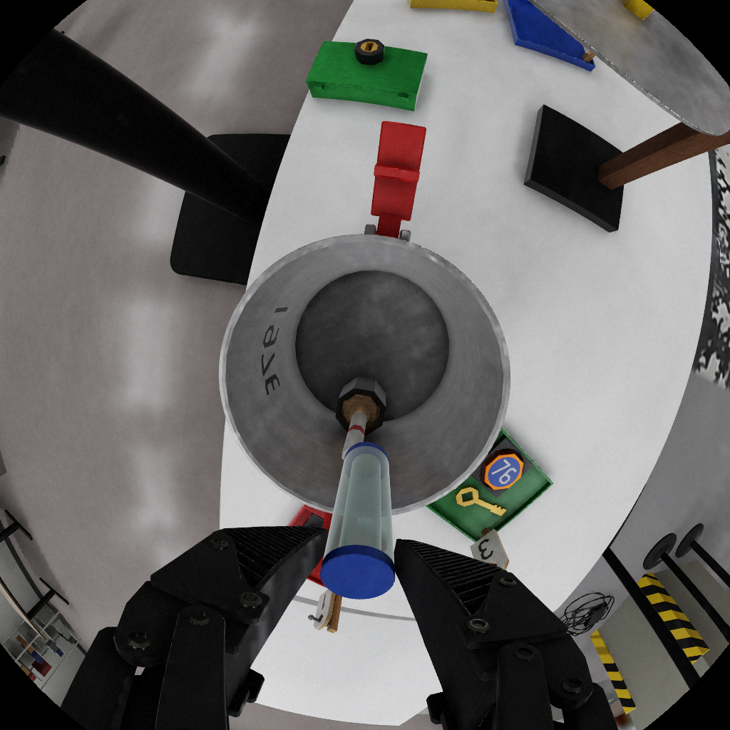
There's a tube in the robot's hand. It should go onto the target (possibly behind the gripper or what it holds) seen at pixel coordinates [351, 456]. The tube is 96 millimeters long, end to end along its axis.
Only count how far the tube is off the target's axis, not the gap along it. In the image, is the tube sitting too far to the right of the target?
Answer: Yes
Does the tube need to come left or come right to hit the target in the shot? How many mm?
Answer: Left, 10 mm
